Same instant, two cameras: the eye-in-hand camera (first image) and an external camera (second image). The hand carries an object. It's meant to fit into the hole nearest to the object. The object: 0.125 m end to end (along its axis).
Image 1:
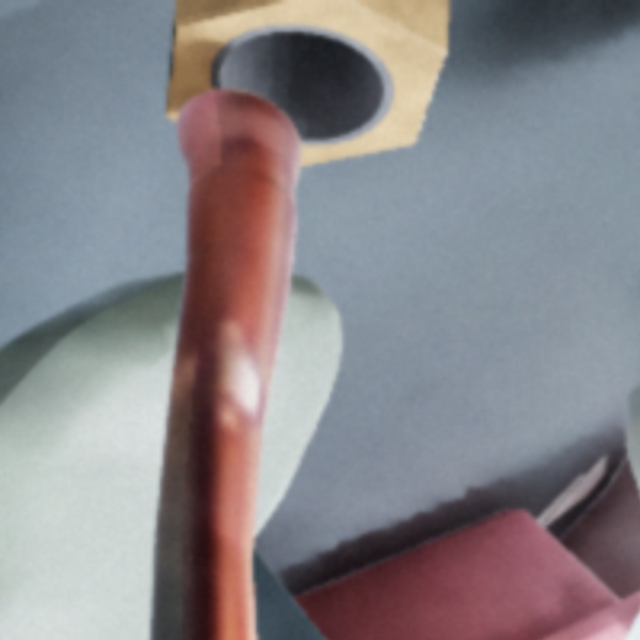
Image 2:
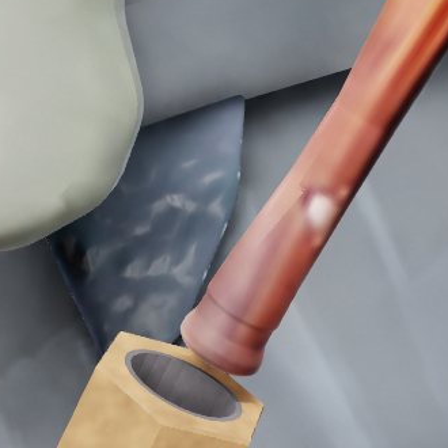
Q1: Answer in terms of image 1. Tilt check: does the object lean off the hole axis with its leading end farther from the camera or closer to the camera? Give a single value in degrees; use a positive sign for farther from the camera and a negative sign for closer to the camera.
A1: 5

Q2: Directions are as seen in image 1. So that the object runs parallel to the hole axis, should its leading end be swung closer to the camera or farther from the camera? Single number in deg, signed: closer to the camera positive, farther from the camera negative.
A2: 5

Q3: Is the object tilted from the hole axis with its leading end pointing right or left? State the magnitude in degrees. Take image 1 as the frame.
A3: Left, 2°

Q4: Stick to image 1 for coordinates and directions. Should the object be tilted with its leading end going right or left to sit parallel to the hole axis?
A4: Right

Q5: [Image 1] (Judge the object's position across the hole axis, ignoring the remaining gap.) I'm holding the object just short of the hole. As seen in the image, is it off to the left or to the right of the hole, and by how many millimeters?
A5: To the left, 5 mm
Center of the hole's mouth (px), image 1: (300, 88)
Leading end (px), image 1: (238, 124)
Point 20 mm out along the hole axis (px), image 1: (285, 309)
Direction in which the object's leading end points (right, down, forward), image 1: [0.05, -0.93, 0.37]
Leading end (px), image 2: (214, 356)
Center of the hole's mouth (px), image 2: (183, 384)
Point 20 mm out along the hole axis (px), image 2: (250, 252)
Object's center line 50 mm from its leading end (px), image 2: (410, 32)
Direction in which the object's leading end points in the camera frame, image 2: [-0.46, 0.80, 0.39]
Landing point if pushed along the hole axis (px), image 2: (202, 378)
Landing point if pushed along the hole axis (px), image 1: (241, 86)

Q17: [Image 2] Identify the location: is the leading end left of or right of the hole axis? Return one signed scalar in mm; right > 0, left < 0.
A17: 2

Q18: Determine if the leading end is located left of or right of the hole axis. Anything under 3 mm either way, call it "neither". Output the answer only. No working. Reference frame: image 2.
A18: neither
